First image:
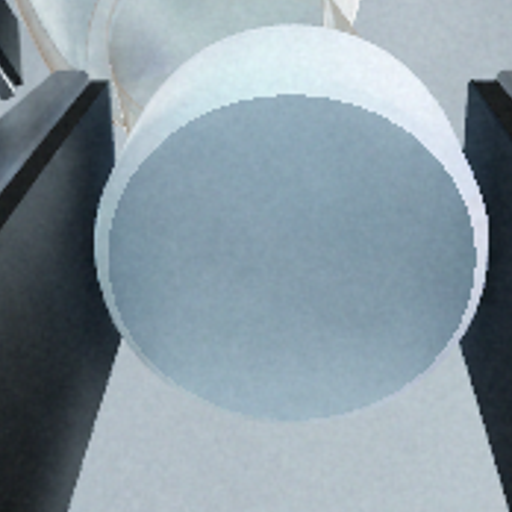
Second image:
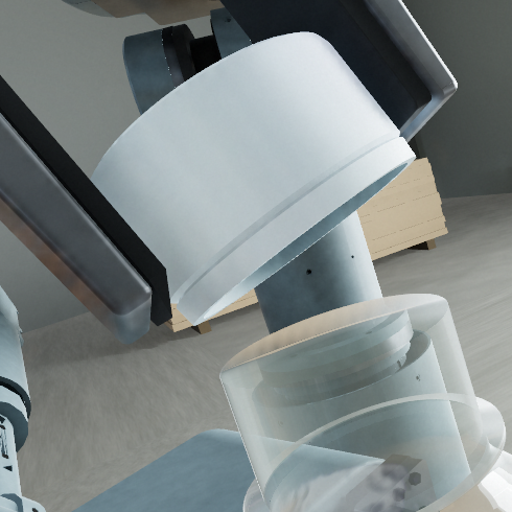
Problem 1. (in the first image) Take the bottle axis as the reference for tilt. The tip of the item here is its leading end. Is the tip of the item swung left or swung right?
It's swung right.

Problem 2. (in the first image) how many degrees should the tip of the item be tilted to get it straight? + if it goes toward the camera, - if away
+20.8°

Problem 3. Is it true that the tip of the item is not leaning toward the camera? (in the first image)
Yes
